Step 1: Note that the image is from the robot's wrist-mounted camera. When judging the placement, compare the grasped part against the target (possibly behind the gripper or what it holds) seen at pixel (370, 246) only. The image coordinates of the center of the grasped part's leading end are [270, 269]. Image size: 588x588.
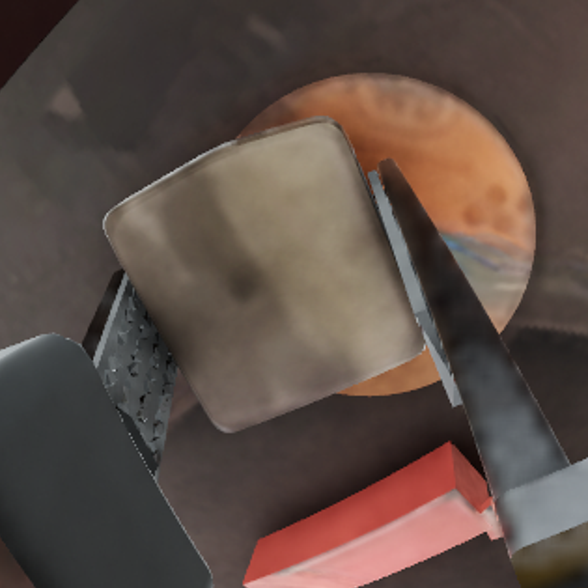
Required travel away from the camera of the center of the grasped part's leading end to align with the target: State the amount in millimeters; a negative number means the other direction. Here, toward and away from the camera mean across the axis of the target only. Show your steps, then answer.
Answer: Leading end at [270, 269], target at [370, 246]
Gap along the axis ≈ 17.9 mm
Pushed straight on, it lands at [279, 249]
Its miss has a component of 19.4 px further from the camera
Scale that way ≈ 3.6 px/mm
Offset = 19.4 / 3.6 = 5.4 mm
Answer: -5.4
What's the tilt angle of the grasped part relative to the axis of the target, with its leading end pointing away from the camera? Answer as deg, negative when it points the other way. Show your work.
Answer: Leading end at [270, 269]
10 mm back along its center line: [263, 283]
If it were straight, that would be at [263, 282]
The difference has a component of 0.2 px further from the camera
At about 4.2 px/mm, that's 0.2 / 4.2 = 0.0 mm
Its tail end leans asin(0.0 / 10) = 0° that way
Answer: 0
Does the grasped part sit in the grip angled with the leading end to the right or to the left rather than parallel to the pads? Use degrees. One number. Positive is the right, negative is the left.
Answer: 0
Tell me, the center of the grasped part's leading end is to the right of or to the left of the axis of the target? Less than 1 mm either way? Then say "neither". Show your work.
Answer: Leading end at [270, 269], target at [370, 246]
Gap along the axis ≈ 17.9 mm
Pushed straight on, it lands at [279, 249]
Its miss has a component of 88.6 px to the left
Scale that way ≈ 3.74 px/mm
Offset = 88.6 / 3.74 = 23.7 mm
Answer: left
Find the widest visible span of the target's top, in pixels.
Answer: 334
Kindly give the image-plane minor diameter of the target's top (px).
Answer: 321
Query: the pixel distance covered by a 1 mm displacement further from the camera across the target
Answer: 3.6
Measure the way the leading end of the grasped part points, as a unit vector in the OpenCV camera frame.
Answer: [0.11, -0.18, 0.98]
